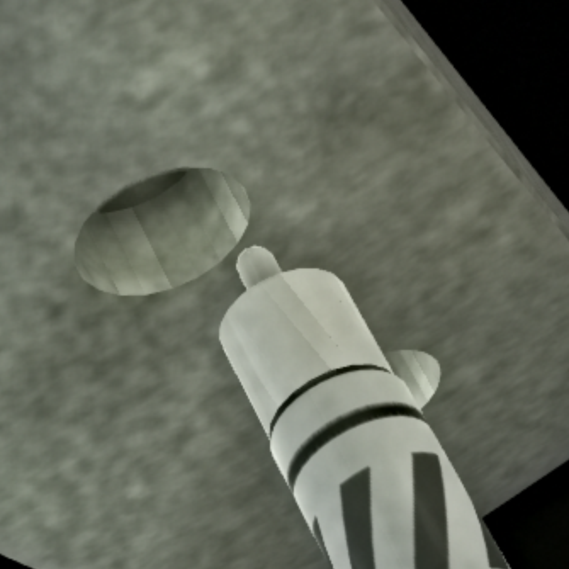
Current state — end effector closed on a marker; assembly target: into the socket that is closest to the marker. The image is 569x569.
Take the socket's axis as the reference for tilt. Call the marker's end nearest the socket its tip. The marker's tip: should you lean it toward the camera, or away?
toward
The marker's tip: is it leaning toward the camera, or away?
away
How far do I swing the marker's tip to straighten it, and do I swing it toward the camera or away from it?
2°, toward the camera
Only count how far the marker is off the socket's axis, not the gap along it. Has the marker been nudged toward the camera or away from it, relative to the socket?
Toward it
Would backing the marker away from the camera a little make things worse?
No
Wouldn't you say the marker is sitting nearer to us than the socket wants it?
Yes
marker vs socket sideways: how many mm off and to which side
5.6 mm, right
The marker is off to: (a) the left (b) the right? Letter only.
b
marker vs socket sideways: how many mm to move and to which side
5.6 mm, left
